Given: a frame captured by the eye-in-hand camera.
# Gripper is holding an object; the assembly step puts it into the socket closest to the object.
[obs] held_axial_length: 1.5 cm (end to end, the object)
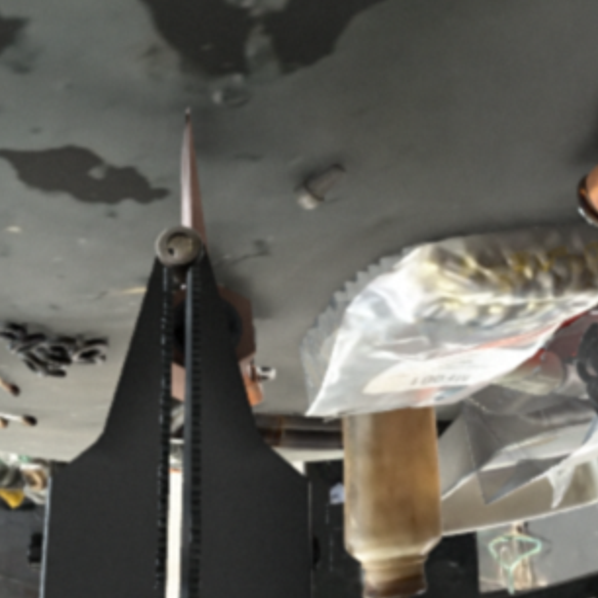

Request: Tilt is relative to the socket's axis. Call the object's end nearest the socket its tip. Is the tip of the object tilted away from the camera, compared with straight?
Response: Yes

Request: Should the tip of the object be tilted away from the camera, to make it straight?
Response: No

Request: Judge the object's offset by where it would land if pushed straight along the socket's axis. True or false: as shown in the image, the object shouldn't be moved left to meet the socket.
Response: True

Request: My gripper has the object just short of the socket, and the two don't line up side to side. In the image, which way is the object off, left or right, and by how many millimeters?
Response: Left, 4.5 mm

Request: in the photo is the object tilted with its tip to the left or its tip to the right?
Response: right

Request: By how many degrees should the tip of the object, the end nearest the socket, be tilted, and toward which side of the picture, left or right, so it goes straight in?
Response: 7° to the left

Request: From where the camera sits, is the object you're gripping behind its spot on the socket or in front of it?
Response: Behind

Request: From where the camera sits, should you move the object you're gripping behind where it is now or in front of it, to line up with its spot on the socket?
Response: In front
